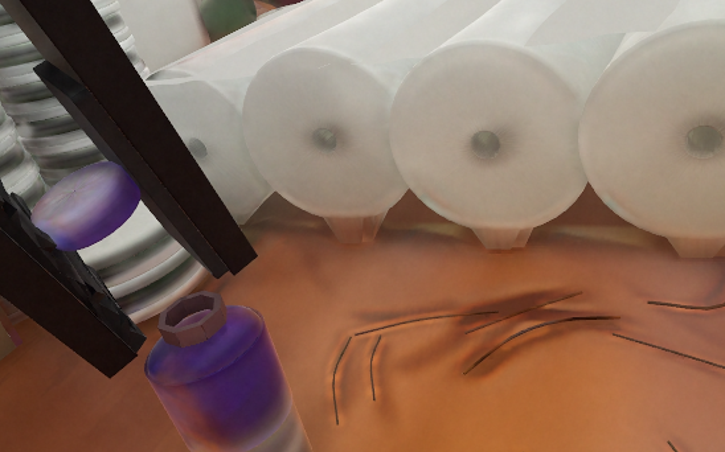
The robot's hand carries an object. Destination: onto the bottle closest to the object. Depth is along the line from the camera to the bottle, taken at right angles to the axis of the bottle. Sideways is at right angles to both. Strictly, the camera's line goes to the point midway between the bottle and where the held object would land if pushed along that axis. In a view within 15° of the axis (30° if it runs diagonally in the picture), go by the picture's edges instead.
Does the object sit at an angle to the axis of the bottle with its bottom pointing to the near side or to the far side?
far side
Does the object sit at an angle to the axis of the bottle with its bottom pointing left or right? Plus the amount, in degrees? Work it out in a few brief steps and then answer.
Bottom at (99, 218)
10 mm back along its center line: (63, 179)
If it were straight, that would be at (74, 170)
The difference has a component of 13.5 px left
At about 6.24 px/mm, that's 13.5 / 6.24 = 2.2 mm
Its top leans asin(2.2 / 10) = 13° that way, so its bottom points right
Final answer: right, 13°
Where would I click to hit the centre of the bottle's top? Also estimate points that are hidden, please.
(189, 310)
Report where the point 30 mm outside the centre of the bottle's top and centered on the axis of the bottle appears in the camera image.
(126, 180)
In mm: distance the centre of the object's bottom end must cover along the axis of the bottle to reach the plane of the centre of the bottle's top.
23.8 mm
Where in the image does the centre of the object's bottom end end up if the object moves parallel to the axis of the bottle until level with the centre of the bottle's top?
(151, 317)
